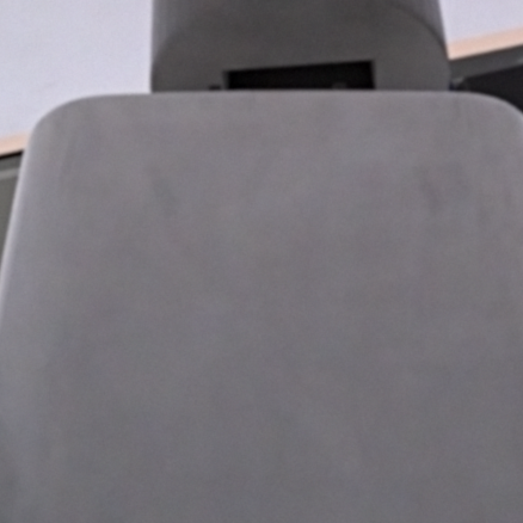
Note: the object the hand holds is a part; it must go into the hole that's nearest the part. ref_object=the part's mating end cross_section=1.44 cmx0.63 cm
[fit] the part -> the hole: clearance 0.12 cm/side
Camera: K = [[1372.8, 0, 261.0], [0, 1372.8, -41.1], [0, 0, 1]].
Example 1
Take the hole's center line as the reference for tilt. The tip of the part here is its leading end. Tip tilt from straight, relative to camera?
13.4° away from the camera.
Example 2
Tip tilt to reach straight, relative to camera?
13.4° toward the camera.
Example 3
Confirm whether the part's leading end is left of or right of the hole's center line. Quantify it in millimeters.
Left, 2.6 mm
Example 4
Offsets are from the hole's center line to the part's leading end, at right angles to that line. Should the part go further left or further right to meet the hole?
right
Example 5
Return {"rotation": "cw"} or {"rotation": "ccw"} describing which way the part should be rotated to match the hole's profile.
{"rotation": "ccw"}
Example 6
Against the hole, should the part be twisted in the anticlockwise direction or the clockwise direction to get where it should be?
anticlockwise
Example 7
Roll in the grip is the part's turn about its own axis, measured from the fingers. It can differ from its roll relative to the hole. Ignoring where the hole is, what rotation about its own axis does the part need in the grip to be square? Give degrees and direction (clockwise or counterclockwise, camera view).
1.8° counterclockwise
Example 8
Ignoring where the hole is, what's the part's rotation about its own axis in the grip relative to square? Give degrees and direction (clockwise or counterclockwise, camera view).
1.8° clockwise
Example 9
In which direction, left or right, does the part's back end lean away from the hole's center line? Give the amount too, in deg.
Left, 0.7°
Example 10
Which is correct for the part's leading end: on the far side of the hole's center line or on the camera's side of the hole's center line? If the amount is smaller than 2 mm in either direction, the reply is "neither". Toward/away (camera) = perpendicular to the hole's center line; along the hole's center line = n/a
Camera's side
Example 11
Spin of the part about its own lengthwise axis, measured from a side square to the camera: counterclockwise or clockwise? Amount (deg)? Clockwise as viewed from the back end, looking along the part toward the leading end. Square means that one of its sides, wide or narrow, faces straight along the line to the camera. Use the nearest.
Clockwise, 1.9°
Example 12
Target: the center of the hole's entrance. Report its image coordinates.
(300, 89)
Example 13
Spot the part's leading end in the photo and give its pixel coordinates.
(277, 95)
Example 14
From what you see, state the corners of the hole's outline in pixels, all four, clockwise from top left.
(221, 70), (375, 58), (376, 107), (228, 118)
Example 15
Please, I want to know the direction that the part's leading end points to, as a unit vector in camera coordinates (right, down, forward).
[-0.01, -0.55, 0.84]
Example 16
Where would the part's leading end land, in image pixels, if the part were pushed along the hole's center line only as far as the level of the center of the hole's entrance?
(275, 71)
